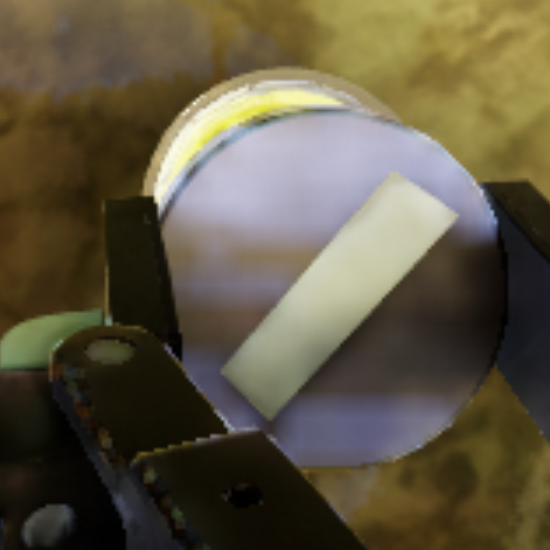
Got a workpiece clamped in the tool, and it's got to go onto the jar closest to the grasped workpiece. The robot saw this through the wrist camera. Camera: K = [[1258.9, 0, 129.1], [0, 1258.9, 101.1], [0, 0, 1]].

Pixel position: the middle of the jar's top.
(293, 216)
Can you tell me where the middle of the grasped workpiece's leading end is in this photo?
(315, 276)
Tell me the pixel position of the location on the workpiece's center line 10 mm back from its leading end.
(328, 286)
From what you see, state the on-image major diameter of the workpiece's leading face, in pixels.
346
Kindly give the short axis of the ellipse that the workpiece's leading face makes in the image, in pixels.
343
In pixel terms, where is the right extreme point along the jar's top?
(441, 216)
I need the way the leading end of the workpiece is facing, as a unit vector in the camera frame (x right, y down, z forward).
[-0.01, 0.01, 1.00]
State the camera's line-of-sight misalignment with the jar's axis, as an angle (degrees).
5
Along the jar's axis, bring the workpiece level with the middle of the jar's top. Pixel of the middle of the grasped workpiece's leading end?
(312, 273)
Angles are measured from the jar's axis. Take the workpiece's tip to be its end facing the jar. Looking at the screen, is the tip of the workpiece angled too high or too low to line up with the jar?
Too high
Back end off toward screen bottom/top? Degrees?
Toward screen bottom, 3°
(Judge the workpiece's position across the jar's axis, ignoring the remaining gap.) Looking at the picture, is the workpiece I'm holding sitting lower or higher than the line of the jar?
lower
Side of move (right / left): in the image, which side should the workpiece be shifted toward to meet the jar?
Left
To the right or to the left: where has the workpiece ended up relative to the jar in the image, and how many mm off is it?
To the right, 2.5 mm
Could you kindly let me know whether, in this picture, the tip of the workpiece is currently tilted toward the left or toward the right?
The tip is tilted toward the left.
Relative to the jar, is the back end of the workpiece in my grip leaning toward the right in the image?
Yes
